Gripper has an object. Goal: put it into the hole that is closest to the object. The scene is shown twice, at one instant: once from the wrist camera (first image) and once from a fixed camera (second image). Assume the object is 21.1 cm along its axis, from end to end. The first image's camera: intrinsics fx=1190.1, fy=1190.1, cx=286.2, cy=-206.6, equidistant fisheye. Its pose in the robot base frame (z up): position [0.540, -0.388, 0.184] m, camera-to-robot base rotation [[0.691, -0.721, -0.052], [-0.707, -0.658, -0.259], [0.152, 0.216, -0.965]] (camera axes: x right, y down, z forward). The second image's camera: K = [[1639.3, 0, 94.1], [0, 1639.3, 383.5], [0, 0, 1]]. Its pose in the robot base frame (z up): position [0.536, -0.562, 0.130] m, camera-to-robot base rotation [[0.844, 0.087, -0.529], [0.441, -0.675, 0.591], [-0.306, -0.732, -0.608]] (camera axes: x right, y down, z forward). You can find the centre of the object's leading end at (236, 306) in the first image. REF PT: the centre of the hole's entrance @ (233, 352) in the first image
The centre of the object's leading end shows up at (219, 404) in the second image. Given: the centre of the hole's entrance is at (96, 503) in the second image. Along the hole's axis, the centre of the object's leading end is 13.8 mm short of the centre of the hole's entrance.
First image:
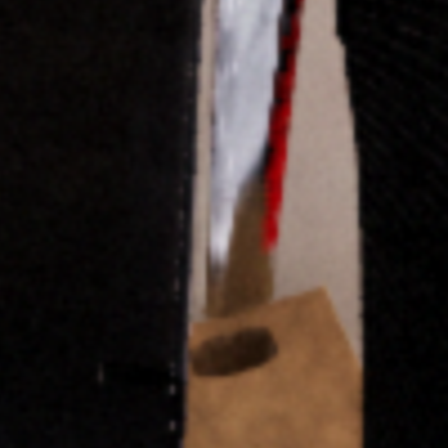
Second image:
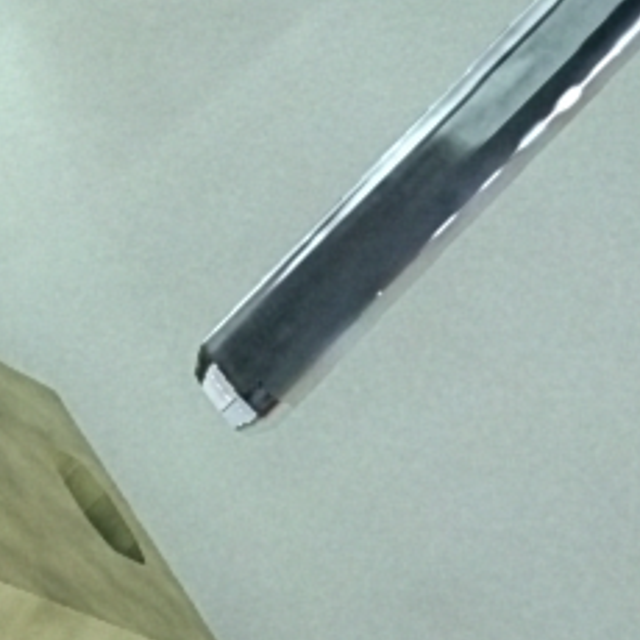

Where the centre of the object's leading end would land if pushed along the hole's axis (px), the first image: (233, 342)
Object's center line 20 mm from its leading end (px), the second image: (385, 234)
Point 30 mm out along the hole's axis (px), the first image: (238, 268)
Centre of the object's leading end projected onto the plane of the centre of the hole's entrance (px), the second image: (111, 514)
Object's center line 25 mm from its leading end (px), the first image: (242, 226)
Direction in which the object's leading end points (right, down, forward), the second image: [-0.67, 0.70, 0.25]

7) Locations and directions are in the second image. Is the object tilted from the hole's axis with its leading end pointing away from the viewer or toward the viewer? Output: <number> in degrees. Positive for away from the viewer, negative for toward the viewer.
+0.6
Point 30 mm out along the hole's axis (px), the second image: (338, 254)
